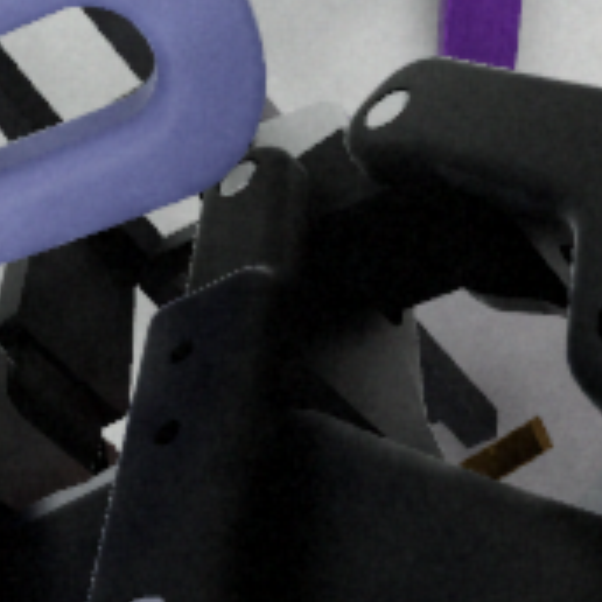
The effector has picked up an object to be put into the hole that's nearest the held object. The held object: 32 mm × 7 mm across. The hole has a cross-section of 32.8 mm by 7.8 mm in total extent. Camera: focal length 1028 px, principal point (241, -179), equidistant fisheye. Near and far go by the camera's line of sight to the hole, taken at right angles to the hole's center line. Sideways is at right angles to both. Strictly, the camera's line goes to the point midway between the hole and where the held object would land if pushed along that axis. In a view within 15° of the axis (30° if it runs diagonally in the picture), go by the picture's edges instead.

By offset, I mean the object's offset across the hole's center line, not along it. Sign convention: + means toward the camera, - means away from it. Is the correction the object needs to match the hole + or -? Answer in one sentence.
The correction is +.

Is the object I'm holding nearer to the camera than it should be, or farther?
It's farther than it should be.

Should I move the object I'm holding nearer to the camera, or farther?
I should move it nearer.

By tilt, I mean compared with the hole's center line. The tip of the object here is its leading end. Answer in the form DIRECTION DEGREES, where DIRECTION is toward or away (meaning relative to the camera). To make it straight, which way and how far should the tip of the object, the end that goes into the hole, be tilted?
away 5

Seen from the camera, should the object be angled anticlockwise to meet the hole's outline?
Yes
